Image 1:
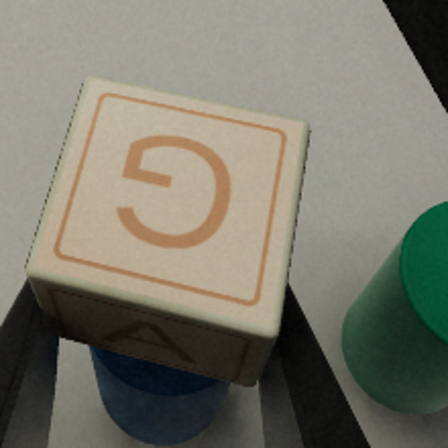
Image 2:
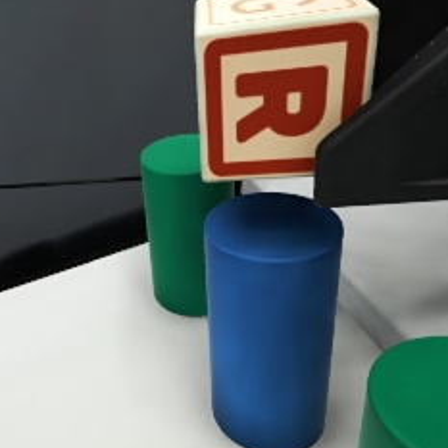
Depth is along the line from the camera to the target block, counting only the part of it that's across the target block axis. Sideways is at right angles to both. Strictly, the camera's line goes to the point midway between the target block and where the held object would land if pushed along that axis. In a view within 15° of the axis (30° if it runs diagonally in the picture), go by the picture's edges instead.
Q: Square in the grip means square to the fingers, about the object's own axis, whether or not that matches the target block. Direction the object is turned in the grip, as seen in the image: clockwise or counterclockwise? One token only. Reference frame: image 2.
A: clockwise
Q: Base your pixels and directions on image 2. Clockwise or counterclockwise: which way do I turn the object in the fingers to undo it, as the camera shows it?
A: counterclockwise
